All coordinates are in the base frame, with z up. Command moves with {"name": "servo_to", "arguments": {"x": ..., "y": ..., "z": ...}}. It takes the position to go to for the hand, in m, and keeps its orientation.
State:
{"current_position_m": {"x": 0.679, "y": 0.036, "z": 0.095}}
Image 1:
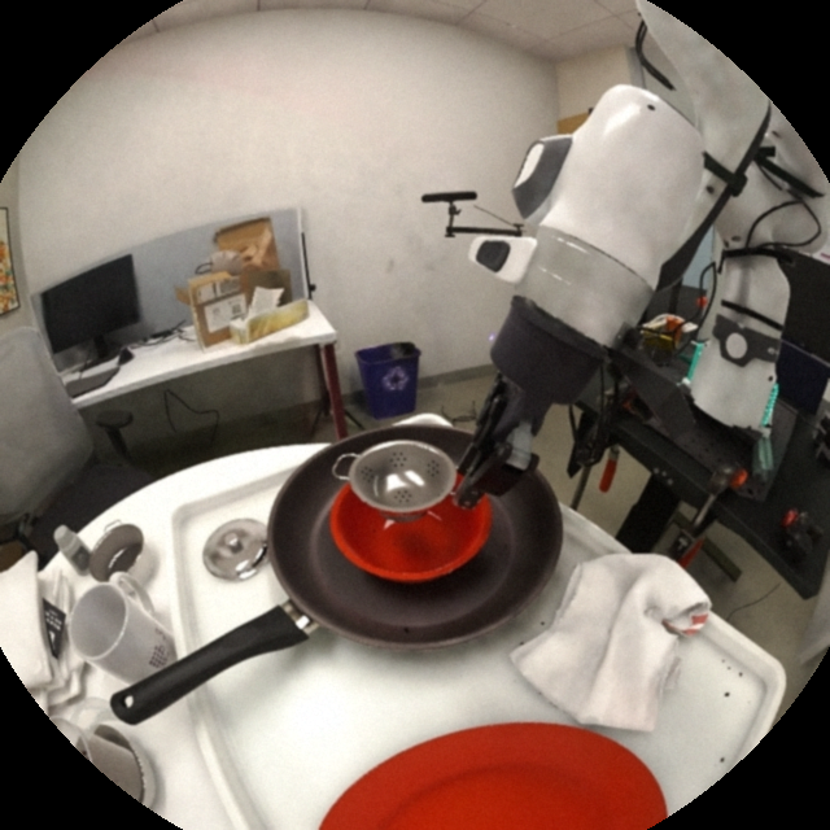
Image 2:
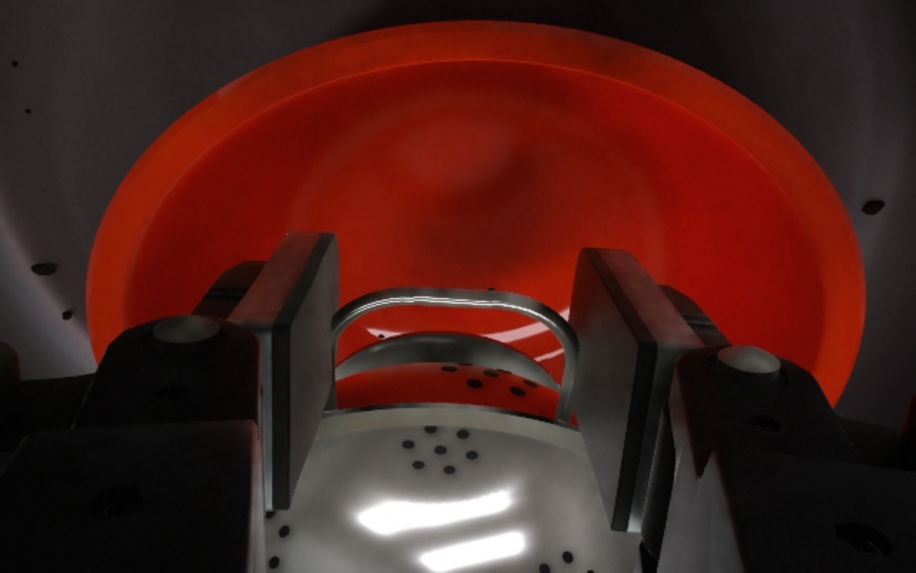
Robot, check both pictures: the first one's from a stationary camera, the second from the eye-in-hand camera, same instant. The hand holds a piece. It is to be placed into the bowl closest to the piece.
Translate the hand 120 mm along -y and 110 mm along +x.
{"name": "servo_to", "arguments": {"x": 0.789, "y": -0.084, "z": 0.095}}

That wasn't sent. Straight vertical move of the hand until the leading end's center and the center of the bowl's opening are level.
{"name": "servo_to", "arguments": {"x": 0.679, "y": 0.036, "z": 0.091}}
